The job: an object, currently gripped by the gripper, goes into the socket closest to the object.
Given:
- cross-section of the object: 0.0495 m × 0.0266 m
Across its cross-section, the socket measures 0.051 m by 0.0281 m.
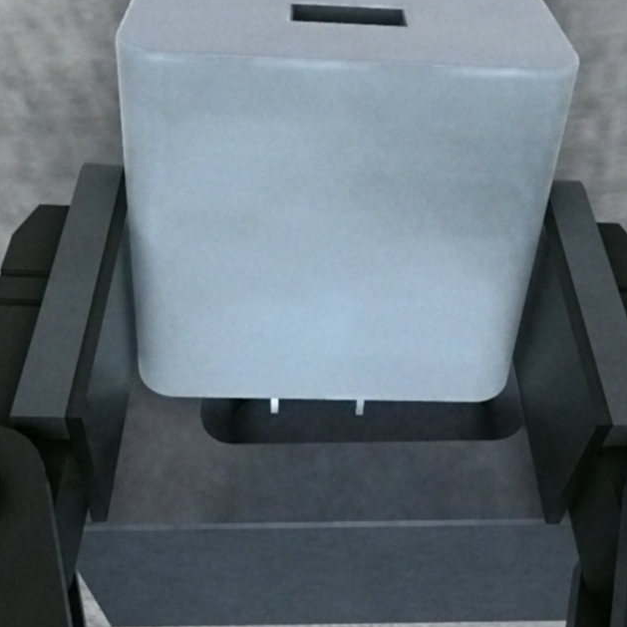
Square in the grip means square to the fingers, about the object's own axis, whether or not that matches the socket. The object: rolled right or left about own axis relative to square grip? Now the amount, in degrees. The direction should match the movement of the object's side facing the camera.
Left, 0.1 degrees
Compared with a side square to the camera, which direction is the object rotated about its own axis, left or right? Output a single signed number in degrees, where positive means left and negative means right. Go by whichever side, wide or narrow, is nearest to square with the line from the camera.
-4.0
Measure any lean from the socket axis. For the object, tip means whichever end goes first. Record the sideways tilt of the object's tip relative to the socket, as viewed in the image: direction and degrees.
Left, 5.1°
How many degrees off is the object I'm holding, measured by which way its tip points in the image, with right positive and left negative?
-5.1°
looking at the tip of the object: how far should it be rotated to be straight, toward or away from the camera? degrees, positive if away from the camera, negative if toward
+13.4°
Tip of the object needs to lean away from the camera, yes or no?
Yes
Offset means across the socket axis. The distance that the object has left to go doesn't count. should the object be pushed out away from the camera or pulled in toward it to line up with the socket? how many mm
pushed out away from the camera, 10.3 mm
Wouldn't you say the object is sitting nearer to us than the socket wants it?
Yes
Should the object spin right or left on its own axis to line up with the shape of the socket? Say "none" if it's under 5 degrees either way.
none
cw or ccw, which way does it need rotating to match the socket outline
cw
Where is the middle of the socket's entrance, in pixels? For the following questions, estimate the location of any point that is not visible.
(362, 361)
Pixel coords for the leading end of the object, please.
(315, 412)
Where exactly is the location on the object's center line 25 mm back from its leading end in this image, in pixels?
(325, 284)
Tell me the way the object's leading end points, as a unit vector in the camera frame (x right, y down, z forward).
[-0.07, 0.85, 0.52]
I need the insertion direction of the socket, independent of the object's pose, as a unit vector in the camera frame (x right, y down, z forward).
[0.01, 0.71, 0.70]
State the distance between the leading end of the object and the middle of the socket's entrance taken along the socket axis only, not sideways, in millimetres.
2.9 mm
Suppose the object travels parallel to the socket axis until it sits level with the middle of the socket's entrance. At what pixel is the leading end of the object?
(316, 421)
